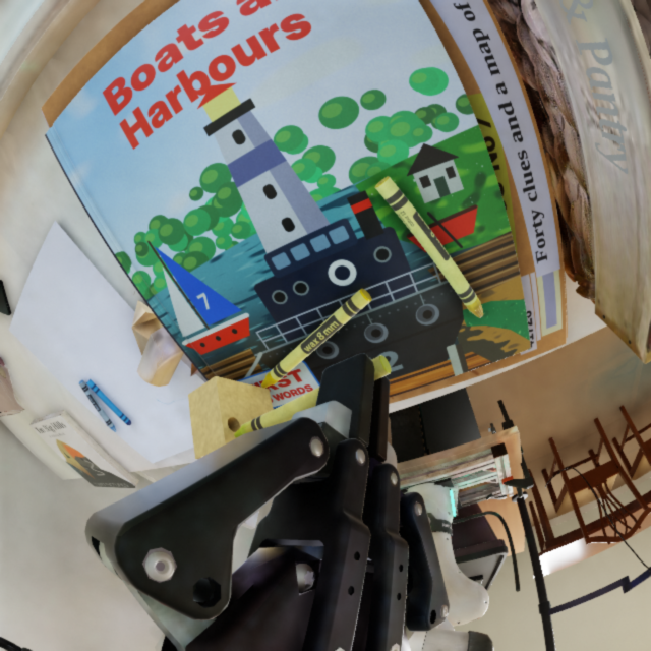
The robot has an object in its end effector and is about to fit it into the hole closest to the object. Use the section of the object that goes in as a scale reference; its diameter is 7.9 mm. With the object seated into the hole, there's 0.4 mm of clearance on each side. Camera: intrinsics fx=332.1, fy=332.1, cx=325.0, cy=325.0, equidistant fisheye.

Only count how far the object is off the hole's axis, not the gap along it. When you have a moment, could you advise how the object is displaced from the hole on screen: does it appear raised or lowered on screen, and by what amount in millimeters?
Lowered, 5.9 mm

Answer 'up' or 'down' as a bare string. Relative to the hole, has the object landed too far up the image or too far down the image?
down

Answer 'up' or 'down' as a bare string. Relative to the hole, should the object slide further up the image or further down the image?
up

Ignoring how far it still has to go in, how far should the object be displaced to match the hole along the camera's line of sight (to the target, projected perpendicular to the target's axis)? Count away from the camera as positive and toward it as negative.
+5.4 mm

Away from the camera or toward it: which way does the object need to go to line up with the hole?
away

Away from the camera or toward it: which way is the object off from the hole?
toward
